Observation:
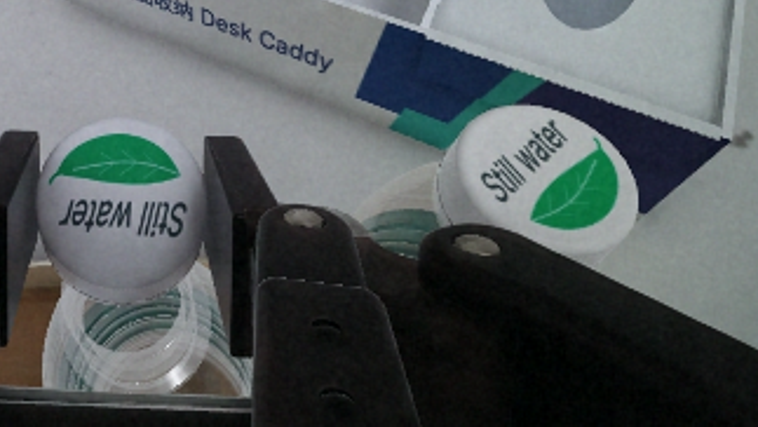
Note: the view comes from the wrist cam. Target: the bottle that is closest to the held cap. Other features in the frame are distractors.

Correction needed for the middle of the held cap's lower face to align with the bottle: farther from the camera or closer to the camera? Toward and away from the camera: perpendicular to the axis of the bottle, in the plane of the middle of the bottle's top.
Closer
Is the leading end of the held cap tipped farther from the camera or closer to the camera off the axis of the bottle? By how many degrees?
9 degrees farther
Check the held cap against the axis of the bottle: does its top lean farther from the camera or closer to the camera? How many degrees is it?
9 degrees closer
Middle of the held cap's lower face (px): [121, 217]
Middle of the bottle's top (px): [125, 290]
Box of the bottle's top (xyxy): [60, 225, 192, 363]
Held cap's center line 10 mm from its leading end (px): [121, 204]
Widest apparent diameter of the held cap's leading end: 167 px
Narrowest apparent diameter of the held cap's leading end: 163 px
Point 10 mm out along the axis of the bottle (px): [119, 273]
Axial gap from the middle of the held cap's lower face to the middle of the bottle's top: 4.1 mm
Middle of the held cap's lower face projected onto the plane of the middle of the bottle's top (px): [123, 225]
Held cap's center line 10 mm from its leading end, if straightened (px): [115, 197]
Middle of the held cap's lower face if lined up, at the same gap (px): [123, 283]
